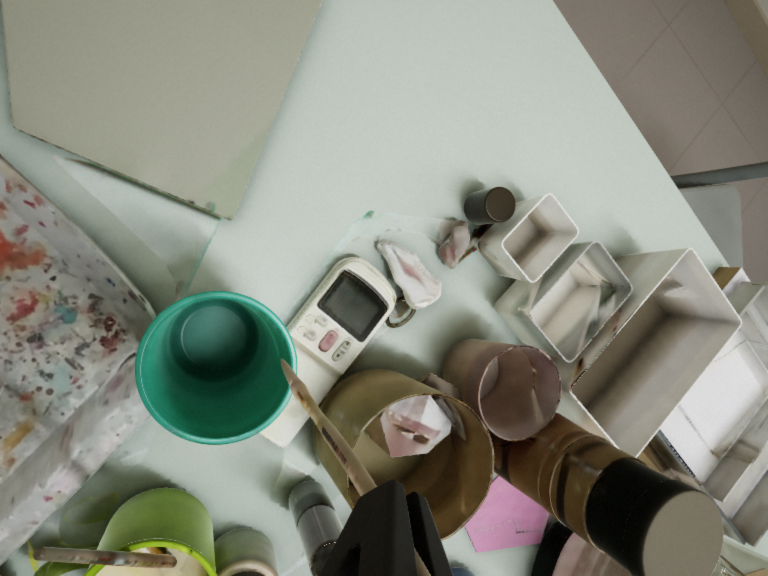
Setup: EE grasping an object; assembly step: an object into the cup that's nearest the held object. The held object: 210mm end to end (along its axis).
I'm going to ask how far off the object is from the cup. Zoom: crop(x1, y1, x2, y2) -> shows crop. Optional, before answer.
crop(50, 160, 460, 570)
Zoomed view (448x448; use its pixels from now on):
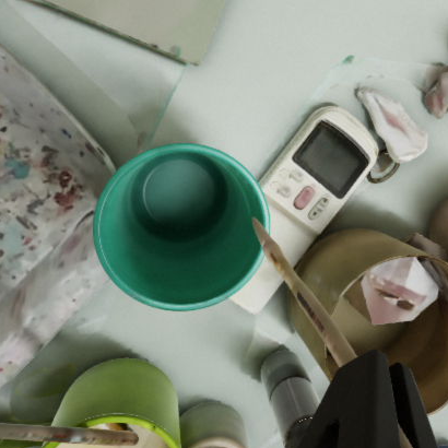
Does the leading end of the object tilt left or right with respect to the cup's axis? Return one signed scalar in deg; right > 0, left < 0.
0
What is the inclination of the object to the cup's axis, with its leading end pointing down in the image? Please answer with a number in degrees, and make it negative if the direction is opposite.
-1
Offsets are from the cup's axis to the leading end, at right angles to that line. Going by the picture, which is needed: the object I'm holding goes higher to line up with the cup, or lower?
lower
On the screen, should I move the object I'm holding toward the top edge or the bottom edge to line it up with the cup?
bottom
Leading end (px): x=255, y=220
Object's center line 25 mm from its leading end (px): x=262, y=231
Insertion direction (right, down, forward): [-0.31, -0.06, 0.95]
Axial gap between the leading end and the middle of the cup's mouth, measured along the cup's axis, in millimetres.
Can't tell exactly when looking along the axis: about 0 to 22 mm. A look from the side would settle it.
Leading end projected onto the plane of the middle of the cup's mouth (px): x=252, y=215
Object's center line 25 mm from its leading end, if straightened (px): x=262, y=230
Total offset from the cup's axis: 34 mm
